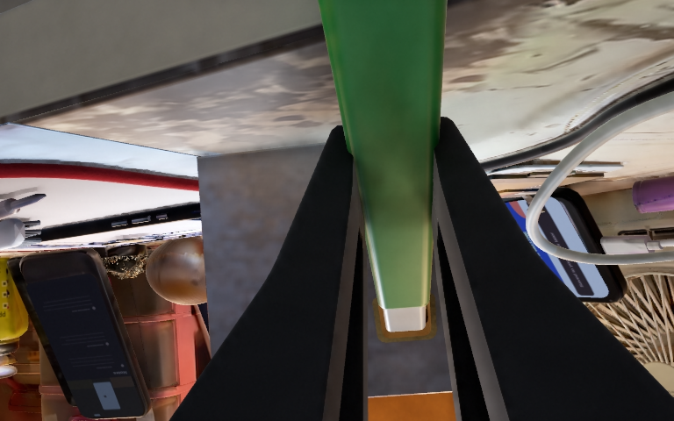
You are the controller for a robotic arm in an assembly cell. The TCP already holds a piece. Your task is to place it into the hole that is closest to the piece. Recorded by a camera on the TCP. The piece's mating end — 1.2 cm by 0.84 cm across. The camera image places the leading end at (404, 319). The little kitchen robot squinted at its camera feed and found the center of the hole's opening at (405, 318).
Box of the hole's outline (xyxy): [378, 297, 431, 338]
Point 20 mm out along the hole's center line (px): (404, 327)
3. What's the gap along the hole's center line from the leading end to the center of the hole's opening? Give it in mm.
Can't tell exactly when looking along the axis: probably 0 to 9 mm. A look from the side would help.
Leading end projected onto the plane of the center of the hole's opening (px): (405, 317)
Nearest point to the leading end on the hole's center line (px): (405, 319)
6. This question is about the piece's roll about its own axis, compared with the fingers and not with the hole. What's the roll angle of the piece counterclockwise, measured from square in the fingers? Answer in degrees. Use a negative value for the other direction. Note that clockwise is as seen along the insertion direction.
1
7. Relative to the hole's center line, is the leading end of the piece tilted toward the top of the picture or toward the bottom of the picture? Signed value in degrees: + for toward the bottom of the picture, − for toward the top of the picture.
26
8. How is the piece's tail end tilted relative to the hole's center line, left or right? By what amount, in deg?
1° left
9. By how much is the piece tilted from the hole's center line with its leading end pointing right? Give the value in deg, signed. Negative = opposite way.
1
